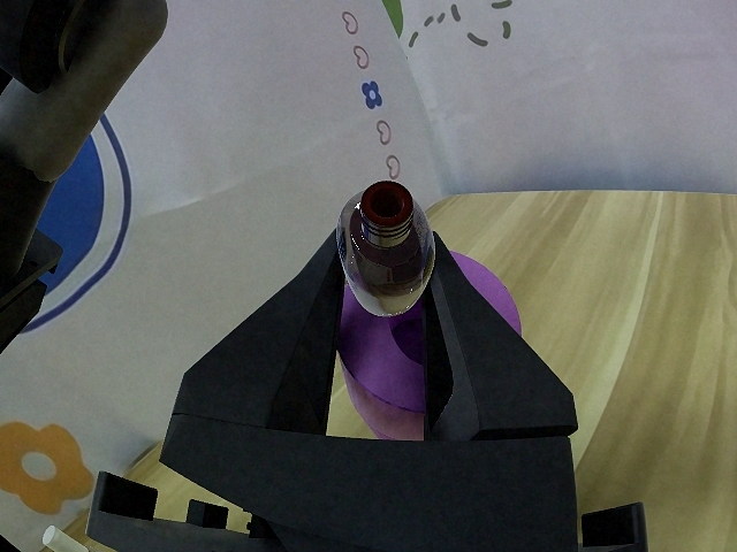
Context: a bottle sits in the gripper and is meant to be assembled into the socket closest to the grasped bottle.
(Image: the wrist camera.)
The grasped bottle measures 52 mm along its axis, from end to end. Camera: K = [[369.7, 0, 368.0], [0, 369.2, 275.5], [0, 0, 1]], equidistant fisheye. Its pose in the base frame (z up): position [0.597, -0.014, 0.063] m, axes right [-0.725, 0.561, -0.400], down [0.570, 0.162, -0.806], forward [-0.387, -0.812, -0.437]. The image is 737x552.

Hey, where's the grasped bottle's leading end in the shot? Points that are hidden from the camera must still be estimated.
[384, 274]
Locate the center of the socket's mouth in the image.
[430, 319]
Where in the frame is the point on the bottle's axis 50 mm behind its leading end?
[386, 207]
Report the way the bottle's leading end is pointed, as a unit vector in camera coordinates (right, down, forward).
[0.03, 0.31, 0.95]
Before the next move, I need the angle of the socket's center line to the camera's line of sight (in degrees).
30°
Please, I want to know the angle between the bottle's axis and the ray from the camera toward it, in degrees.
18°
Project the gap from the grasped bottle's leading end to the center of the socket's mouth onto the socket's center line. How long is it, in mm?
7 mm
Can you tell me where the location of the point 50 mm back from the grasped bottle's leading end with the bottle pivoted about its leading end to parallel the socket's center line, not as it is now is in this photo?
[384, 159]
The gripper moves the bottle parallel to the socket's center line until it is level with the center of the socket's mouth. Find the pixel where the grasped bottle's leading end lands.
[383, 285]
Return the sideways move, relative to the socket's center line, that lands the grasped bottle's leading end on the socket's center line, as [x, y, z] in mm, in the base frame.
[-1.2, 18.3, -11.9]
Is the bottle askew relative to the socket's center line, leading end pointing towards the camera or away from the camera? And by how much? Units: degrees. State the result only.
away, 18°
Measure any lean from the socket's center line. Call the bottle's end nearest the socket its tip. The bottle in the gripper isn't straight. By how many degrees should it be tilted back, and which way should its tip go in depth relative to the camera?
18°, tip toward the camera
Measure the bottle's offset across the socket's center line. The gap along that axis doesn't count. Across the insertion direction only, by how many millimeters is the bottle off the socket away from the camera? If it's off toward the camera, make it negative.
+13 mm
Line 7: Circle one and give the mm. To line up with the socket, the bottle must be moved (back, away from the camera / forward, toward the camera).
Forward, toward the camera, 13 mm
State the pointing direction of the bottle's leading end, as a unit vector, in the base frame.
[-0.21, -0.71, -0.67]
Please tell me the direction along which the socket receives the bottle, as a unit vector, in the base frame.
[0.00, -0.55, -0.84]
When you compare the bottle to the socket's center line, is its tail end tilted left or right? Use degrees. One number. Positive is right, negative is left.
3
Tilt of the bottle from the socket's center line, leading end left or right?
left
